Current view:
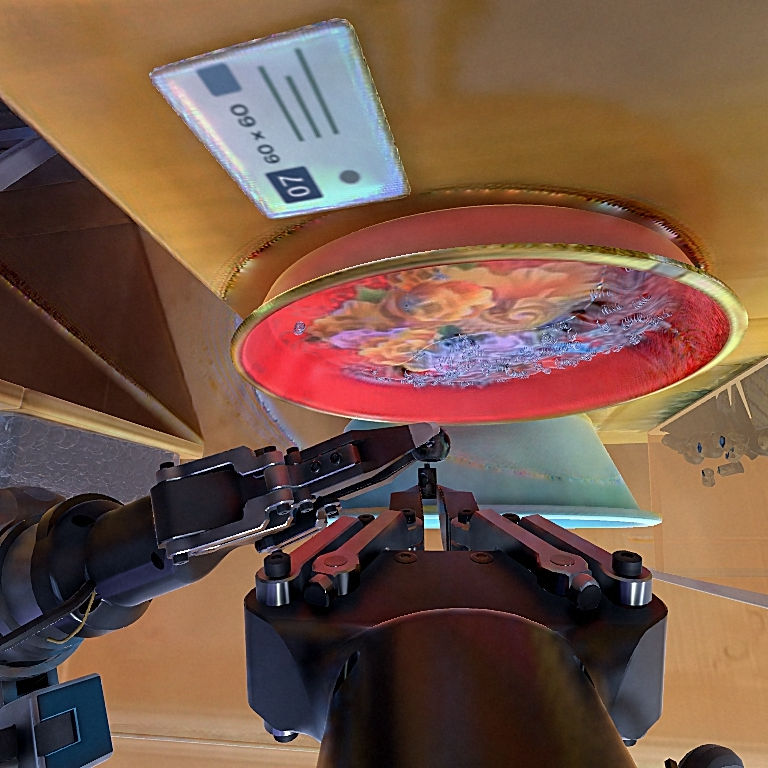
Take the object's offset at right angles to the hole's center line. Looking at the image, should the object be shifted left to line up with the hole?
No

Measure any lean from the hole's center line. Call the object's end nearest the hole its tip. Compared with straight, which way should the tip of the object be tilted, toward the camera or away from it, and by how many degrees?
Away from the camera, 5°

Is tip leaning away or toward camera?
toward

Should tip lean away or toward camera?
away
